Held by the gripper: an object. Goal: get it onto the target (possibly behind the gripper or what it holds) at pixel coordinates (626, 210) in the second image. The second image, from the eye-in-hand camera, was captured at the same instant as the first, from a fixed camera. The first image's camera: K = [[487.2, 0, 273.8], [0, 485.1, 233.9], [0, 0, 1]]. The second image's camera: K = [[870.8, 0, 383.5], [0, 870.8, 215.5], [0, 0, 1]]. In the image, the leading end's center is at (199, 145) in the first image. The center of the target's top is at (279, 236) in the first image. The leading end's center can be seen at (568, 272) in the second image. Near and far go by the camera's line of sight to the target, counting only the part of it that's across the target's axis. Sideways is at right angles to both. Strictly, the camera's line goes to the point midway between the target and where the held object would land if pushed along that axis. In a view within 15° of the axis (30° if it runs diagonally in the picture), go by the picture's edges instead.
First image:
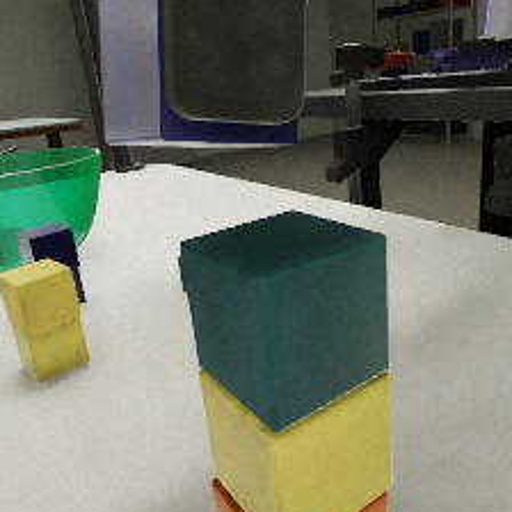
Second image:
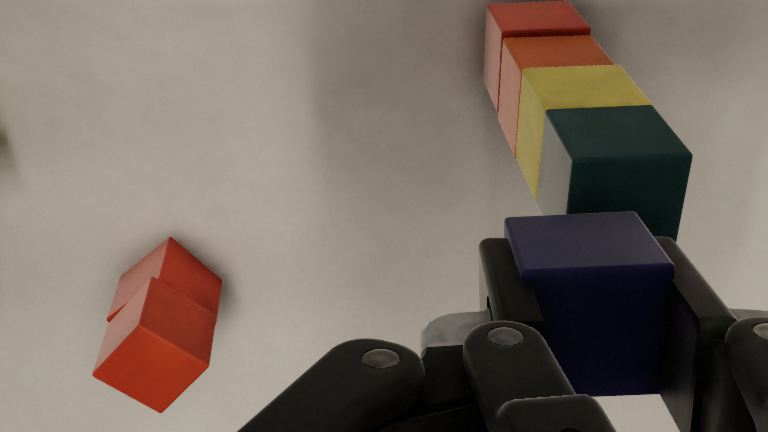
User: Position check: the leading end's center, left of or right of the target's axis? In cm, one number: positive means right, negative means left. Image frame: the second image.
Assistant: -1.61
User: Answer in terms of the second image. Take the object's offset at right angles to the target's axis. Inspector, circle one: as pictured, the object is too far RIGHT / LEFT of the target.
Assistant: Left
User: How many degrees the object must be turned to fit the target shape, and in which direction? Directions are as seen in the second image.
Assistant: 2° clockwise
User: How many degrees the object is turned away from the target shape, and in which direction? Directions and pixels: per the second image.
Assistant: 2° counterclockwise
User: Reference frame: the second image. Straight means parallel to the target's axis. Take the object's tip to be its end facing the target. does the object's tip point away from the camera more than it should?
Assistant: yes
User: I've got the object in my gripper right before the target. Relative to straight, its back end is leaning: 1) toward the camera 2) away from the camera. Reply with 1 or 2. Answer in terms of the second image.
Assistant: 1
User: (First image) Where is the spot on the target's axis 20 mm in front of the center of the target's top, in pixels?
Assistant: (267, 115)
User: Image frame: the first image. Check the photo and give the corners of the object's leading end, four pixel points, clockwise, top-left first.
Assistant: (103, 144), (162, 140), (300, 145), (223, 147)
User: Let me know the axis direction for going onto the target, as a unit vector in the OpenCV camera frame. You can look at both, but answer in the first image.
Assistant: [0.09, 0.95, 0.31]
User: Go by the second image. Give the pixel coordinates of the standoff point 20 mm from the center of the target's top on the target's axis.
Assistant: (658, 263)
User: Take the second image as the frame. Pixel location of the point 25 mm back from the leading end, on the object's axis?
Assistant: (595, 333)
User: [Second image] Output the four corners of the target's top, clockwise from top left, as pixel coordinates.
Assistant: (572, 159), (695, 153), (675, 257), (560, 263)
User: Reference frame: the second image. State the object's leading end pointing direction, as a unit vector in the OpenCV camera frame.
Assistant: [0.01, -0.36, 0.93]
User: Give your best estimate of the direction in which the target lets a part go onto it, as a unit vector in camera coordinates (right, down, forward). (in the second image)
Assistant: [-0.07, -0.52, 0.85]
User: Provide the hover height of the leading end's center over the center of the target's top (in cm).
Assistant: 1.51 cm
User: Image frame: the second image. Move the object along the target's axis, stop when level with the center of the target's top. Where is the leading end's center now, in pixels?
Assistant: (550, 231)
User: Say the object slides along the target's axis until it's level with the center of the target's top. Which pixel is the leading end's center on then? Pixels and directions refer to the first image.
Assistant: (210, 225)
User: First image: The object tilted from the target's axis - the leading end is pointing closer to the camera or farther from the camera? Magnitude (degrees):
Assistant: Closer, 9°
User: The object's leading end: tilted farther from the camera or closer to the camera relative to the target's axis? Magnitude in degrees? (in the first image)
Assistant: Closer, 9°
